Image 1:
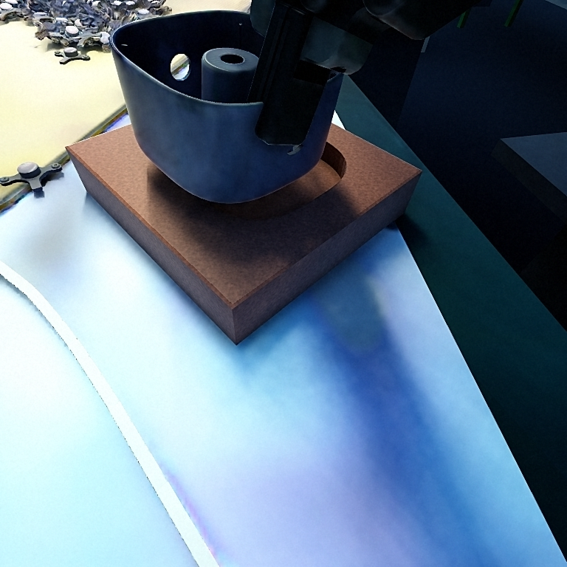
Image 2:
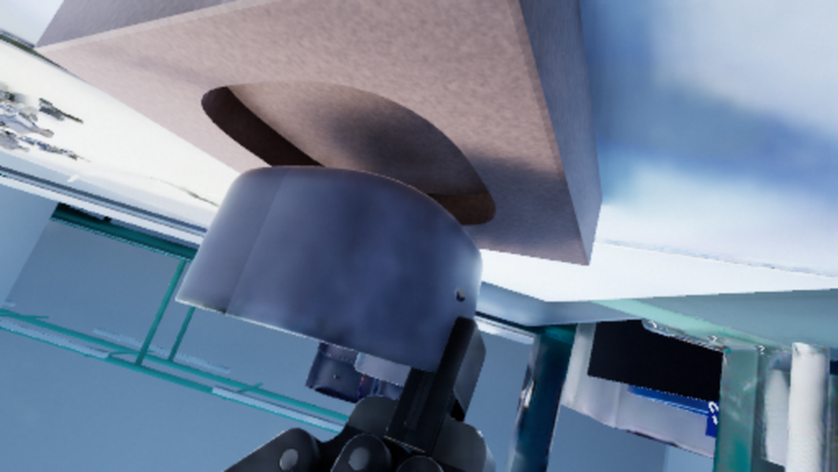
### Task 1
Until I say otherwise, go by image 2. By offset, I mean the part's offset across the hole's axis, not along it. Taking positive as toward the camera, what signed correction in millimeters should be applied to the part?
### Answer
+13.0 mm
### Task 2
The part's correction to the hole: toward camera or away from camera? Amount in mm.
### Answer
Toward camera, 13.0 mm.
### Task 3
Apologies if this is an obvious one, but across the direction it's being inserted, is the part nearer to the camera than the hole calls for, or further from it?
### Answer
further
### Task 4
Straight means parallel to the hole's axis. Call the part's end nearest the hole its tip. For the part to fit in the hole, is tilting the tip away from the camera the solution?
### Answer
No
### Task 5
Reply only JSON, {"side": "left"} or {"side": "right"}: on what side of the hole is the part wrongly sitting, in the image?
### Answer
{"side": "right"}
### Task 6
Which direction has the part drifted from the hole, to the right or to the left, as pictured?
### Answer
It has drifted to the right.
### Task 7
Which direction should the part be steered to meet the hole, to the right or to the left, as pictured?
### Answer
It should be steered to the left.
